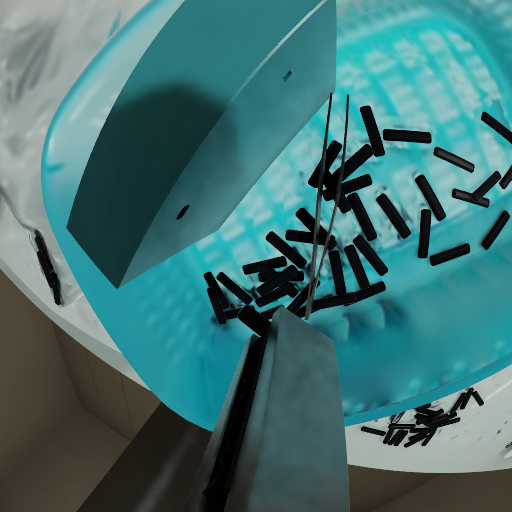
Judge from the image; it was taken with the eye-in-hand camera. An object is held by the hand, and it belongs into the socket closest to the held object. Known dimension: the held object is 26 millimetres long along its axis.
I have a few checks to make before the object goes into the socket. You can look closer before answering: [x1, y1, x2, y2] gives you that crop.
[50, 150, 280, 380]
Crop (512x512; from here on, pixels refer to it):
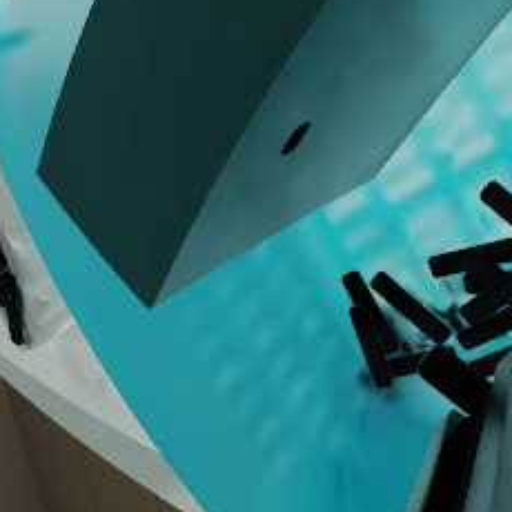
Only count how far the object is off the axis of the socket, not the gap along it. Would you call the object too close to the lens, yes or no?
Yes
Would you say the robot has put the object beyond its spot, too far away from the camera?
No
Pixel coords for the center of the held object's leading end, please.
x=425, y=355
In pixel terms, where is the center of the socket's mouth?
x=295, y=138
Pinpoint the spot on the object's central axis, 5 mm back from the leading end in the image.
x=455, y=379
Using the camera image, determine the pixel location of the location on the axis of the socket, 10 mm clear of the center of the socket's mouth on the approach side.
x=346, y=186
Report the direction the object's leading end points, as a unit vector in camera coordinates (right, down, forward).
[-0.77, -0.63, 0.04]
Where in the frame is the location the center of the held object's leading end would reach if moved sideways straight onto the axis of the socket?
x=470, y=299
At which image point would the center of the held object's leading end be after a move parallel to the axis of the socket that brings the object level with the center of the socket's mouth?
x=241, y=182
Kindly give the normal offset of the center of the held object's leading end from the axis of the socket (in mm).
10 mm
